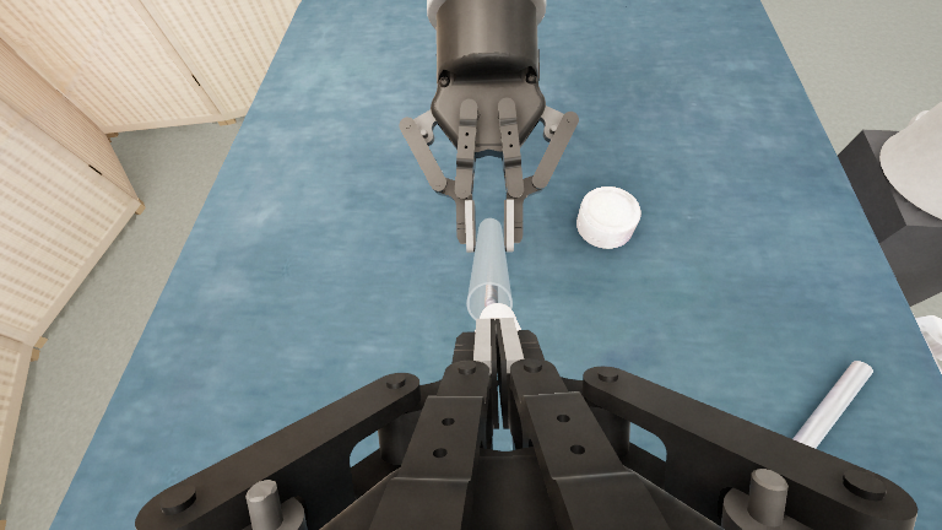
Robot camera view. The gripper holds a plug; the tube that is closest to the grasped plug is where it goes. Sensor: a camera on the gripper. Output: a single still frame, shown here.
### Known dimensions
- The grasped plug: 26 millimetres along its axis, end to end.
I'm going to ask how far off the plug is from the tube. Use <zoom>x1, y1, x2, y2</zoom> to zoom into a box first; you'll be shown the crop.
<zoom>420, 270, 550, 400</zoom>
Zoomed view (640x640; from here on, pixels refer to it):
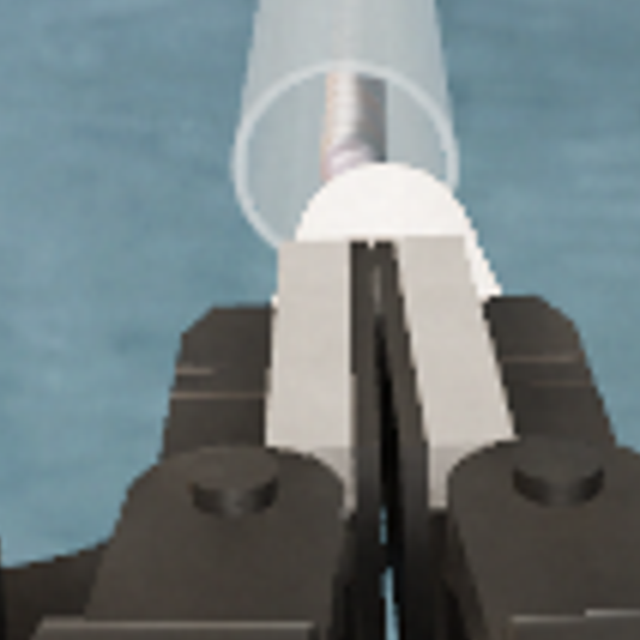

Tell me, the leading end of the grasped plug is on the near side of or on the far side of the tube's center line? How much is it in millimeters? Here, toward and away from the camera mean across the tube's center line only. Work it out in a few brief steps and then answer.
Leading end at (384,241), tube at (345,169)
Gap along the axis ≈ 10.6 mm
Pushed straight in, it lands at (381,198)
Its miss has a component of 30.0 px to the far side
Scale that way ≈ 10.05 px/mm
Offset = 30.0 / 10.05 = 3.0 mm
Answer: Far side, 3.0 mm

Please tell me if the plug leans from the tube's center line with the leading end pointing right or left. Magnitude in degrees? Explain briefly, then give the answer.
Leading end at (384,241)
10 mm back along its center line: (386,289)
If it were straight, that would be at (386,286)
The difference has a component of 0.5 px left
At about 11.9 px/mm, that's 0.5 / 11.9 = 0.0 mm
Its back end leans asin(0.0 / 10) = 0° that way
Answer: 0°

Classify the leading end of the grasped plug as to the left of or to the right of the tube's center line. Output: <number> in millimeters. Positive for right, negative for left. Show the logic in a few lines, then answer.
Leading end at (384,241), tube at (345,169)
Gap along the axis ≈ 10.6 mm
Pushed straight in, it lands at (381,198)
Its miss has a component of 35.7 px right
Scale that way ≈ 10.68 px/mm
Offset = 35.7 / 10.68 = 3.3 mm
Answer: 3.3

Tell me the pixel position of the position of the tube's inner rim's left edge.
(245,172)

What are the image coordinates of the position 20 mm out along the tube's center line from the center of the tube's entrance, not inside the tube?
(345,251)

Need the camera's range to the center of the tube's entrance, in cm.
19.3 cm

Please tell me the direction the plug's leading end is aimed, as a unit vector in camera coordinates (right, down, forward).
[0.04, -0.28, 0.96]

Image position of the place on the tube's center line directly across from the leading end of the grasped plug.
(345,210)

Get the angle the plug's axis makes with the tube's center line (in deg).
2°
